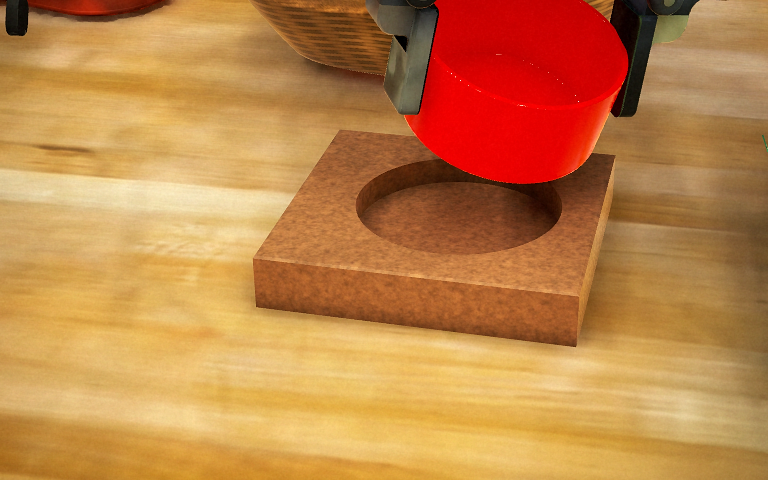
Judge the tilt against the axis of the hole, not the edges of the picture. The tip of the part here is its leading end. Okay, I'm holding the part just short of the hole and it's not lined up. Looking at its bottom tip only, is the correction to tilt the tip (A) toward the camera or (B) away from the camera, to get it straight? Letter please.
A
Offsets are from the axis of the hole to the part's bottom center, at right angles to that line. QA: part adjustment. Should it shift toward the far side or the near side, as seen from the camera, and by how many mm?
Near side, 9 mm
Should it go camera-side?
Yes.
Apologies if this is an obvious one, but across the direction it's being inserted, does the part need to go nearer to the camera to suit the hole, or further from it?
nearer
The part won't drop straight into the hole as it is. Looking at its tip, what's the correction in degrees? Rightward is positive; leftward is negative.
+13°
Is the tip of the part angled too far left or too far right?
Too far left
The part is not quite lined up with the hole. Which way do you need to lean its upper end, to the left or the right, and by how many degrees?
To the left, 13°
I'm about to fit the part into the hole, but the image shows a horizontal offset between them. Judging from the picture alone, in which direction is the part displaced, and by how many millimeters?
Right, 13 mm.
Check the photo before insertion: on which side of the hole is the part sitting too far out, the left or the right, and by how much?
The right, 13 mm
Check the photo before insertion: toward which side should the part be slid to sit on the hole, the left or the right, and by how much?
The left, 13 mm
